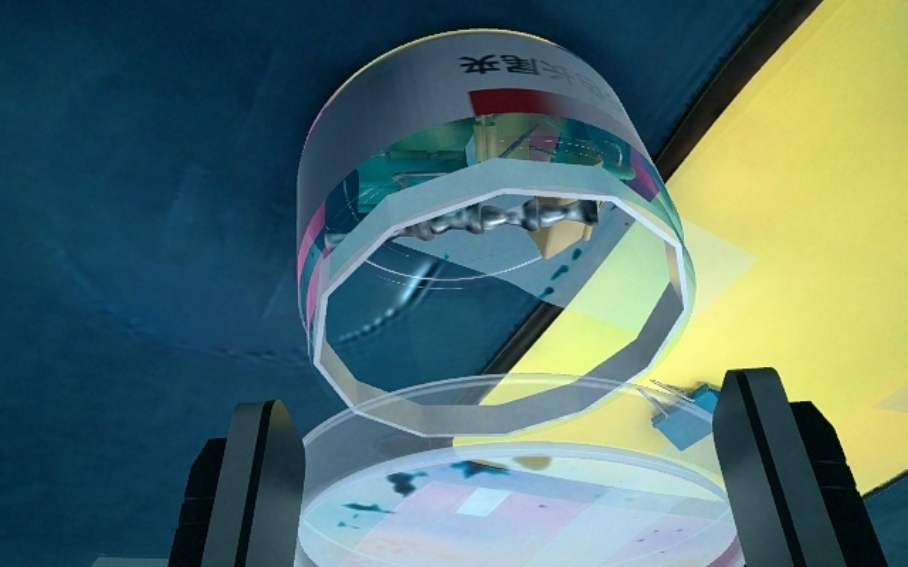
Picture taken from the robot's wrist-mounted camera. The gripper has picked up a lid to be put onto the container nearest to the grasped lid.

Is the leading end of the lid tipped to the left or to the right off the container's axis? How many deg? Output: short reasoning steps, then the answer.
Leading end at [512, 498]
10 mm back along its center line: [515, 542]
If it were straight, that would be at [521, 540]
The difference has a component of 7.0 px to the left
At about 4.59 px/mm, that's 7.0 / 4.59 = 1.5 mm
Its back end leans asin(1.5 / 10) = 9° that way, so its leading end points to the right
Final answer: right, 9°
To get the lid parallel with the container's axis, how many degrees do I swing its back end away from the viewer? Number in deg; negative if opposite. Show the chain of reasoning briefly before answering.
If it were straight, the lid would be seen about 64° from end-on
It's seen about 66° from end-on
Its back end leans 66 - 64 = 2° away from the viewer, so its leading end points toward the viewer
Final answer: -2
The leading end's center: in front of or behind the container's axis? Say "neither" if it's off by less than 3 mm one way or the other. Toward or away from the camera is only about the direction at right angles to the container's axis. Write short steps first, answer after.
Leading end at [512, 498], container at [505, 335]
Gap along the axis ≈ 37.8 mm
Pushed straight on, it lands at [484, 365]
Its miss has a component of 25.0 px away from the viewer
Scale that way ≈ 2.36 px/mm
Offset = 25.0 / 2.36 = 10.6 mm
Final answer: behind
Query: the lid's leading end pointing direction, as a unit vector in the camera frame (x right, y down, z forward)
[0.00, -0.76, 0.65]
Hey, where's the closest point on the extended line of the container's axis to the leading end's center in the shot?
[539, 469]
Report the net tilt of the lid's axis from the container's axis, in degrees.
9°
